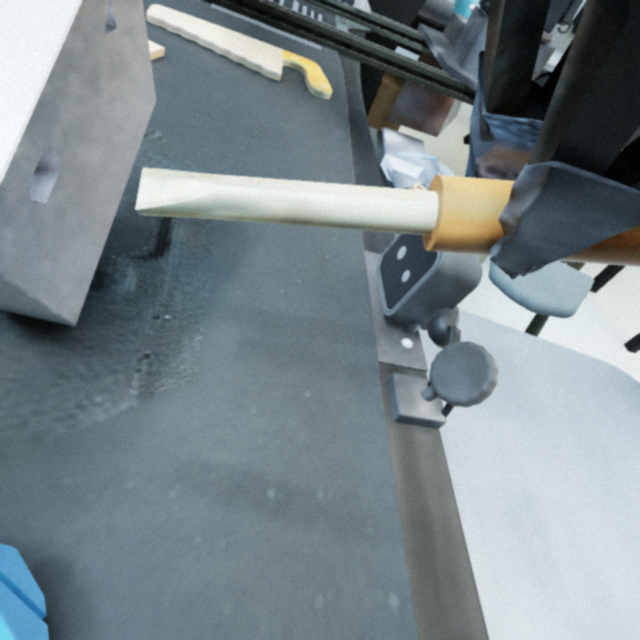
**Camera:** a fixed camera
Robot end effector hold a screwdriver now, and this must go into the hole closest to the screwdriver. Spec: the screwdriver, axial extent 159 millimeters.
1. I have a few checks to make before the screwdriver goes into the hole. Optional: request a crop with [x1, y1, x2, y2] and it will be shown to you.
[0, 20, 370, 390]
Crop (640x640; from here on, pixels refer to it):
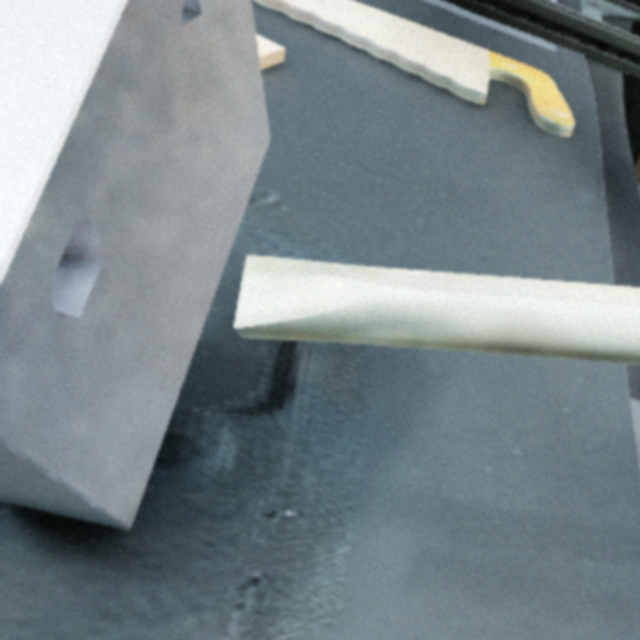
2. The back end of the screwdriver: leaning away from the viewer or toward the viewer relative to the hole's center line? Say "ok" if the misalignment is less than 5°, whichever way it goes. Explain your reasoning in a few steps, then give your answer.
If it were straight, the screwdriver would be seen about 77° from end-on
It's seen about 68° from end-on
Its back end leans 77 - 68 = 9° toward the viewer, so its leading end points away from the viewer
Answer: Toward
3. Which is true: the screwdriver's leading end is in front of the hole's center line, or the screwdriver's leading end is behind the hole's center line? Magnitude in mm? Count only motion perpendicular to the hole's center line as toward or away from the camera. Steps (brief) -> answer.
Leading end at x=242, y=296, hole at x=78, y=272
Gap along the axis ≈ 23.4 mm
Pushed straight in, it lands at x=73, y=244
Its miss has a component of 9.3 px toward the viewer
Scale that way ≈ 3.28 px/mm
Offset = 9.3 / 3.28 = 2.8 mm
Answer: 2.8 mm in front
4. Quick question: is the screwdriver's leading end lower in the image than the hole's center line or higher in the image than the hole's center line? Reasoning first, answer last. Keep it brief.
Leading end at x=242, y=296, hole at x=78, y=272
Gap along the axis ≈ 23.4 mm
Pushed straight in, it lands at x=73, y=244
Its miss has a component of 24.9 px toward the top of the picture
Scale that way ≈ 6.98 px/mm
Offset = 24.9 / 6.98 = 3.6 mm
Answer: Higher
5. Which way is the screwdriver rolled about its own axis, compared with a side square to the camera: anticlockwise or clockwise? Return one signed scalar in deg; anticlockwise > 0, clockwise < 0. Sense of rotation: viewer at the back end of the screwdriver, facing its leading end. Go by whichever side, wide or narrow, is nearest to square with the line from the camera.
-28
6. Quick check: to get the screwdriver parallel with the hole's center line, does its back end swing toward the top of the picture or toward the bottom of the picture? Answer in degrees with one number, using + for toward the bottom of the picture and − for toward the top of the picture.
12
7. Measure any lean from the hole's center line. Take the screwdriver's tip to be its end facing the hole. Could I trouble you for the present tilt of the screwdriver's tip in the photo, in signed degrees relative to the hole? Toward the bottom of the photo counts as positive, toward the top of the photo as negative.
+12°
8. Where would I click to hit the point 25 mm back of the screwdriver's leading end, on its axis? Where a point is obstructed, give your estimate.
x=409, y=309
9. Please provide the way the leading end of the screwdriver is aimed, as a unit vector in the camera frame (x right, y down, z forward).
[-1.00, -0.07, -0.02]
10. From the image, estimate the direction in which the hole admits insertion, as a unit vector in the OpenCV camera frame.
[-0.94, -0.25, -0.21]
